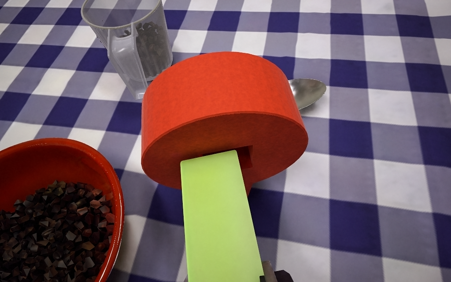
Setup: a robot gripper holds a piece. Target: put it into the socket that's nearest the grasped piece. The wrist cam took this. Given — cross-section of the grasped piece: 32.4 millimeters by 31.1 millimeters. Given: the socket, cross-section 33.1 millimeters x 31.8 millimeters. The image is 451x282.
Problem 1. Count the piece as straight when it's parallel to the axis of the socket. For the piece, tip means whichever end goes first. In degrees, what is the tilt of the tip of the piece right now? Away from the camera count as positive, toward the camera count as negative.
+5°
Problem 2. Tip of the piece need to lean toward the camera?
Yes
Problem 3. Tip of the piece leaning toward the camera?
No
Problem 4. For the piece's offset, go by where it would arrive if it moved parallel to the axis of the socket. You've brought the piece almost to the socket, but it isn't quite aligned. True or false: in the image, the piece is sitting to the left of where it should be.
True
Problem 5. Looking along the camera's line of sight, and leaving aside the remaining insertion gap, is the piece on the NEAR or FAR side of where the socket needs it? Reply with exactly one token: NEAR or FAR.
NEAR
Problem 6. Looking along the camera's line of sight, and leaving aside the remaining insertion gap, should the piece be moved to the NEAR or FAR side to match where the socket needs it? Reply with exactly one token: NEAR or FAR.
FAR
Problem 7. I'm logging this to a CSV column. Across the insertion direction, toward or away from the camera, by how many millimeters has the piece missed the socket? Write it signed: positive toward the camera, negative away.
3
